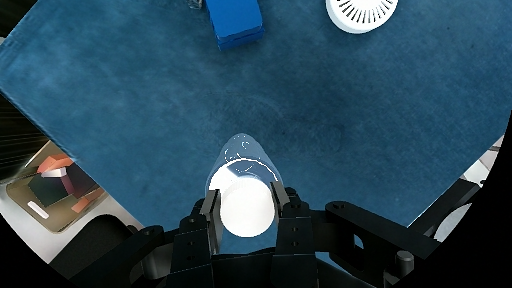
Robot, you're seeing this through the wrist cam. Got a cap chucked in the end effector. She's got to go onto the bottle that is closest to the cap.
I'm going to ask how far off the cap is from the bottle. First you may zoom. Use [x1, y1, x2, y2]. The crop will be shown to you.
[200, 140, 300, 240]
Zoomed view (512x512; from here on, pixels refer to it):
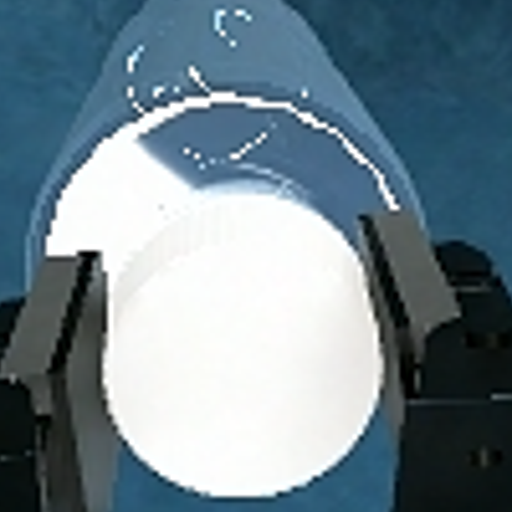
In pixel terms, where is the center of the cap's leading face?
(240, 317)
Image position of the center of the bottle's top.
(239, 301)
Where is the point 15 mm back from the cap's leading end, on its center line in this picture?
(244, 377)
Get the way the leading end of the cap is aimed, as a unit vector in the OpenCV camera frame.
[-0.06, -0.23, 0.97]
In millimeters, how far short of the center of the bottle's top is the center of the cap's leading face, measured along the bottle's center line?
16.3 mm
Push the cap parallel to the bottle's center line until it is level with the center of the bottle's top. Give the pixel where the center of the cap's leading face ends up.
(238, 277)
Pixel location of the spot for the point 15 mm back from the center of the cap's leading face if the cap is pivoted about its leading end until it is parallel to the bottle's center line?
(242, 362)
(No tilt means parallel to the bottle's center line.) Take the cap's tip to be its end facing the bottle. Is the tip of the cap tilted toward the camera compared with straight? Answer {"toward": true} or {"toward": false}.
{"toward": true}
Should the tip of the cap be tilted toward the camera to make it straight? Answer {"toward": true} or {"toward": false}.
{"toward": false}
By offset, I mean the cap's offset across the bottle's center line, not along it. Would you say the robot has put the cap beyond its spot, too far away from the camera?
No
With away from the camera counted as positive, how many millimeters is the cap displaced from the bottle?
-3.3 mm
